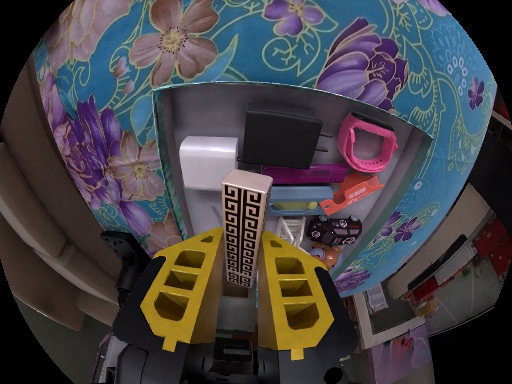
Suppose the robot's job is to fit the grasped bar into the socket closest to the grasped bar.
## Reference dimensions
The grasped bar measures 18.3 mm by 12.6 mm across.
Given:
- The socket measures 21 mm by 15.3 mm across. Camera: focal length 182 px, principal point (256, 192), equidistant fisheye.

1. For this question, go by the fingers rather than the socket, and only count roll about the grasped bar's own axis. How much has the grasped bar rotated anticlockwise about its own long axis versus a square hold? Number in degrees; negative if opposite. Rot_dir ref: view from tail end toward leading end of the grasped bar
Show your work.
Across its leading end, its midline runs from (229, 274) to (253, 281)
Square in the fingers, that would run from (229, 277) to (254, 278)
So it's rolled about 16° clockwise
So: -16
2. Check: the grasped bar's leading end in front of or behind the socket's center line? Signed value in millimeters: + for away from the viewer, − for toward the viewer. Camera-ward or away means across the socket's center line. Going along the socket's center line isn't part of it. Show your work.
Leading end at (241, 278), socket at (235, 287)
Gap along the axis ≈ 11.4 mm
Pushed straight in, it lands at (241, 283)
Its miss has a component of 4.0 px away from the viewer
Scale that way ≈ 1.21 px/mm
Offset = 4.0 / 1.21 = 3.3 mm
So: 3.3
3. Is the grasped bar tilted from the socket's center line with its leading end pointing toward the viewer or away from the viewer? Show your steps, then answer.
Leading end at (241, 278)
50 mm back along its center line: (244, 231)
If it were straight, that would be at (244, 238)
The difference has a component of 7.4 px away from the viewer
At about 1.65 px/mm, that's 7.4 / 1.65 = 4.5 mm
Its tail end leans asin(4.5 / 50) = 5° that way, so its leading end points toward the viewer
So: Toward
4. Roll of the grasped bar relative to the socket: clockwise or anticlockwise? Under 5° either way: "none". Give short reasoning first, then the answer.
Across its leading end, its midline runs from (229, 274) to (253, 281)
Matched to the socket, that would run from (229, 276) to (254, 278)
So it's rolled about 15° clockwise
So: Clockwise
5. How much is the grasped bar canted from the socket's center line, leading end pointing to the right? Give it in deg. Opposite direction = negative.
0
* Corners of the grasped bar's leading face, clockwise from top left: (233, 267), (256, 274), (251, 289), (226, 281)
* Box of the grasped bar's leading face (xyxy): [226, 267, 256, 289]
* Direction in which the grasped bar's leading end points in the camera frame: [-0.08, 0.82, 0.57]
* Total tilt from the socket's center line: 5°
